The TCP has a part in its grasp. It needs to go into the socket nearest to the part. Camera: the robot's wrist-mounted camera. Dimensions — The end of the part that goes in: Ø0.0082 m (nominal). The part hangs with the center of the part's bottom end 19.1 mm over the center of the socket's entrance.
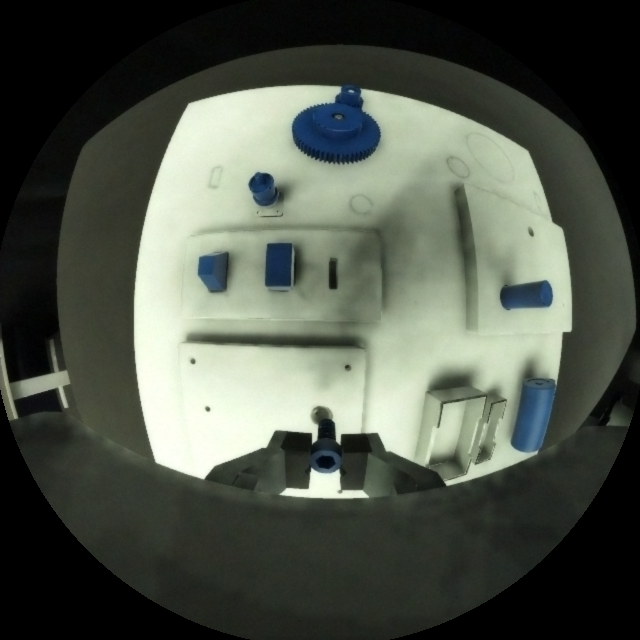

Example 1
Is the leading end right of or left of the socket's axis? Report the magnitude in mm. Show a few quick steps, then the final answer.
Leading end at (326, 425), socket at (321, 416)
Gap along the axis ≈ 19.1 mm
Pushed straight in, it lands at (324, 409)
Its miss has a component of 3.7 px right
Scale that way ≈ 1.78 px/mm
Offset = 3.7 / 1.78 = 2.1 mm
So: Right, 2.1 mm
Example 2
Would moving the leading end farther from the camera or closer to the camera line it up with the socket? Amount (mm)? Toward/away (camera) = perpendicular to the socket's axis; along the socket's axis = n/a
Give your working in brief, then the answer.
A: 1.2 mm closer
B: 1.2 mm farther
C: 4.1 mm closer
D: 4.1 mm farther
Leading end at (326, 425), socket at (321, 416)
Gap along the axis ≈ 19.1 mm
Pushed straight in, it lands at (324, 409)
Its miss has a component of 6.4 px closer to the camera
Scale that way ≈ 1.57 px/mm
Offset = 6.4 / 1.57 = 4.1 mm
So: D
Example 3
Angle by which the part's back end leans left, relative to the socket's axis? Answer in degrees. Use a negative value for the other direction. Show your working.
Leading end at (326, 425)
20 mm back along its center line: (325, 449)
If it were straight, that would be at (329, 447)
The difference has a component of 4.3 px left
At about 2.49 px/mm, that's 4.3 / 2.49 = 1.7 mm
Its back end leans asin(1.7 / 20) = 5° that way, so its leading end points right
So: 5
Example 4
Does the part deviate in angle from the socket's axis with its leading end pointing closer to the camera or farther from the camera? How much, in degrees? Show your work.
If it were straight, the part would be seen about 28° from end-on
It's seen about 31° from end-on
Its back end leans 31 - 28 = 3° farther from the camera, so its leading end points closer to the camera
So: Closer, 3°
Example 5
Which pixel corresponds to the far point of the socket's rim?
(322, 423)
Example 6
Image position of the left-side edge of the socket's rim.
(313, 417)
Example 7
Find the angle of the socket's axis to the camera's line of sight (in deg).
26°
